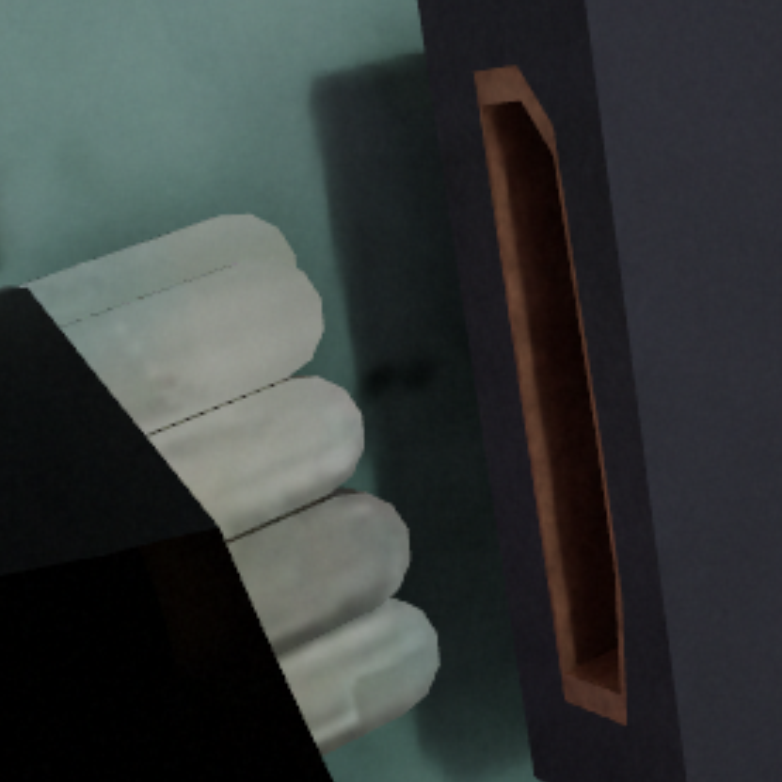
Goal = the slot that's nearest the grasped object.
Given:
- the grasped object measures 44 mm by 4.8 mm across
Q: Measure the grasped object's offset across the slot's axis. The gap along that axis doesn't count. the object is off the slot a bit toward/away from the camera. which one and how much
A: away, 15.4 mm
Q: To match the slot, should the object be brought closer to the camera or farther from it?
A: Closer
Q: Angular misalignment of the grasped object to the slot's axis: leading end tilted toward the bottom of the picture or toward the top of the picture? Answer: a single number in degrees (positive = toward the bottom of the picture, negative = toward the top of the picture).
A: -4
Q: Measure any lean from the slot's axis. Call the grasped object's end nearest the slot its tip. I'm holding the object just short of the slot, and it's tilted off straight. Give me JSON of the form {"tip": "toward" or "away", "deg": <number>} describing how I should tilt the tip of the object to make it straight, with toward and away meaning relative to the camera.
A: {"tip": "away", "deg": 11}
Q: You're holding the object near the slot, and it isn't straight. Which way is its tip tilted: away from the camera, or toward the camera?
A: toward
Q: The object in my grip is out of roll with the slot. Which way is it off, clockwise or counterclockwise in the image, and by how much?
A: Counterclockwise, by 7°.
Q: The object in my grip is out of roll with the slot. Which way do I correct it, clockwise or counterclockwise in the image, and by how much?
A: Clockwise, by 7°.
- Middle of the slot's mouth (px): (557, 404)
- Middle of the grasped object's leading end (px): (368, 446)
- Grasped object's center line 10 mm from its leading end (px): (262, 491)
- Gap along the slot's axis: 8.1 mm
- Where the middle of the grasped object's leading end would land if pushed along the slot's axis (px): (443, 420)
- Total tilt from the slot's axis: 12 degrees
